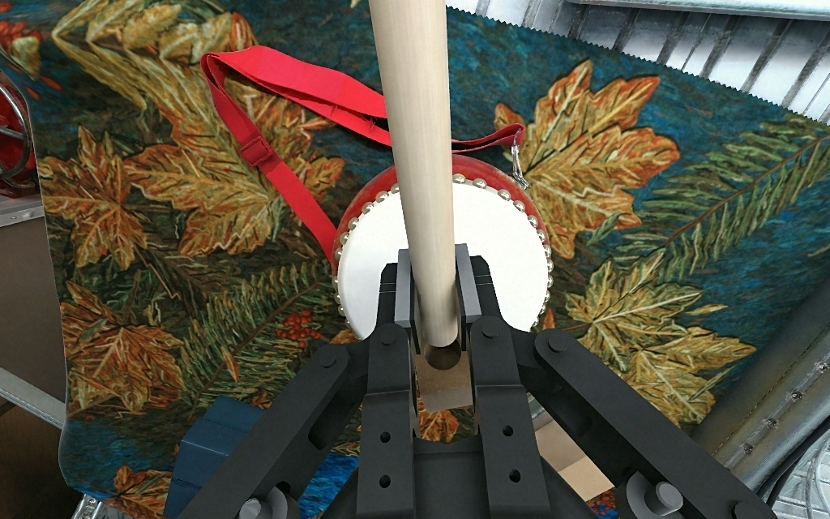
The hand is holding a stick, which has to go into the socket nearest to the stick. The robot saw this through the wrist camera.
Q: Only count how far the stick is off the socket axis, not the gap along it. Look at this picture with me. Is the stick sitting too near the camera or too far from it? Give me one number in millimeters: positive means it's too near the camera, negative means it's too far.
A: +0.8 mm
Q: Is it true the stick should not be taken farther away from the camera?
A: No
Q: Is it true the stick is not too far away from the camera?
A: Yes
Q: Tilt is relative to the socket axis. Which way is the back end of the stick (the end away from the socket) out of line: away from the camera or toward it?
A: Away from the camera
